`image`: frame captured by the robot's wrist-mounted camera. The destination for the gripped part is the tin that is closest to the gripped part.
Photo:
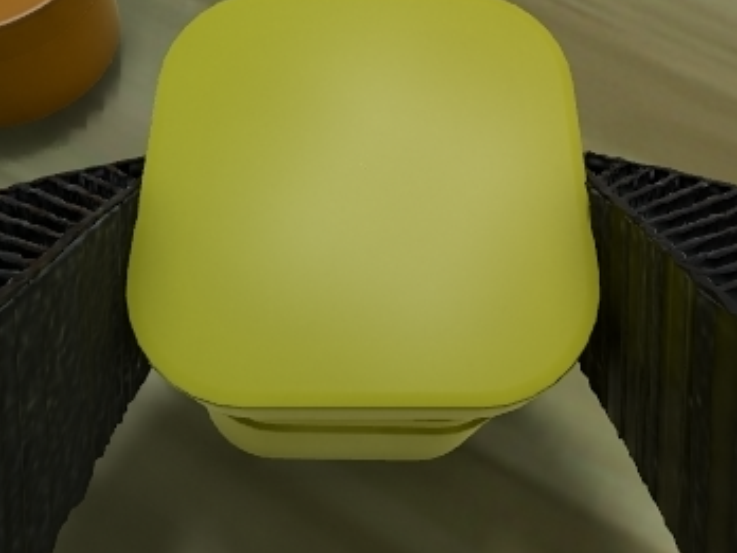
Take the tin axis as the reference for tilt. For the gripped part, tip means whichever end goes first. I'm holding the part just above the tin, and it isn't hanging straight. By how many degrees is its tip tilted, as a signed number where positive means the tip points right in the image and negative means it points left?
5°
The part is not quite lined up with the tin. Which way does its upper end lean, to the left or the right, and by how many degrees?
To the left, 5°
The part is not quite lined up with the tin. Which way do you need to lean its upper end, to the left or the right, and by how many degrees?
To the right, 5°
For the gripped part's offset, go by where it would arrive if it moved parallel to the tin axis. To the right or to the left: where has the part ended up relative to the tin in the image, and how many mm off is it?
To the left, 1.5 mm
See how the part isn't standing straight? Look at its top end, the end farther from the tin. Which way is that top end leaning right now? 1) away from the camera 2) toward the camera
2
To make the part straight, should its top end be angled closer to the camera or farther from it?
It should be angled farther from the camera.
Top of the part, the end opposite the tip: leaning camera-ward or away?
Camera-ward
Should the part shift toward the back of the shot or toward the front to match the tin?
Toward the back
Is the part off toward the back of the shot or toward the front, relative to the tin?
Toward the front
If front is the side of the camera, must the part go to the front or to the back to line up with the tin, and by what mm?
To the back, 4.7 mm.
